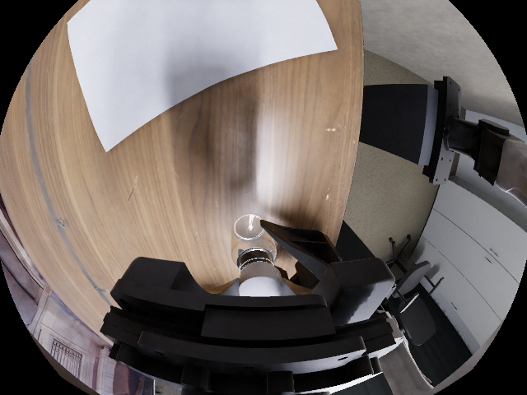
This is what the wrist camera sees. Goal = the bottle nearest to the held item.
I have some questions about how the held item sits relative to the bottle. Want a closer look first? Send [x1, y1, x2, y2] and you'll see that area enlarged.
[220, 260, 320, 360]
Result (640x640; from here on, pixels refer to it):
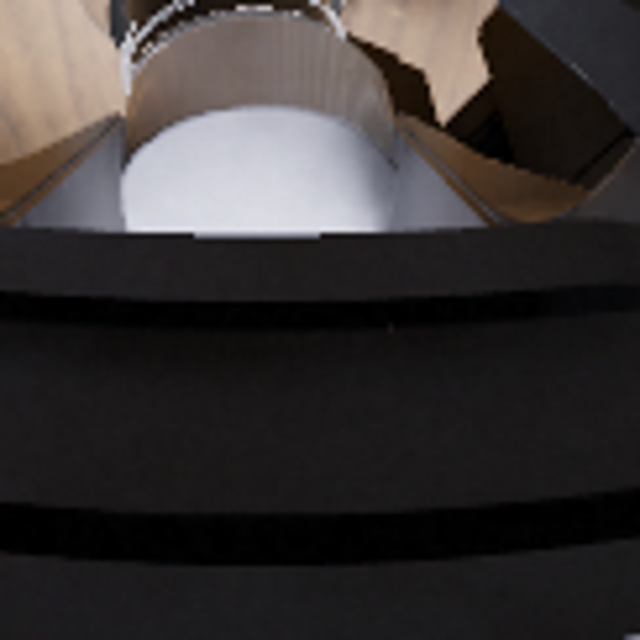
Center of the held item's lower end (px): (264, 116)
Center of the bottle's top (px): (241, 95)
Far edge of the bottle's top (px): (254, 161)
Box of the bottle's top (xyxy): [127, 15, 353, 162]
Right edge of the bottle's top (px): (354, 73)
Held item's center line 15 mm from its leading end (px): (265, 192)
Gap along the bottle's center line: 4.4 mm
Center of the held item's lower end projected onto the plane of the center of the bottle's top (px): (259, 93)
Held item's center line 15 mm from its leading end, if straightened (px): (281, 200)

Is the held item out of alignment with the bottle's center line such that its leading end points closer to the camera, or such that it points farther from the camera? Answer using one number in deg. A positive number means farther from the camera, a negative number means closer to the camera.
8.6

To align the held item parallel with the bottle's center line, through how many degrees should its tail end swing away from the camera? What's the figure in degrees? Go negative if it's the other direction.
8.6

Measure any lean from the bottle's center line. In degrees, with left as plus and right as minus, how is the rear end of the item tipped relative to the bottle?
+7.2°

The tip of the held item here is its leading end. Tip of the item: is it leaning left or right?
Right.
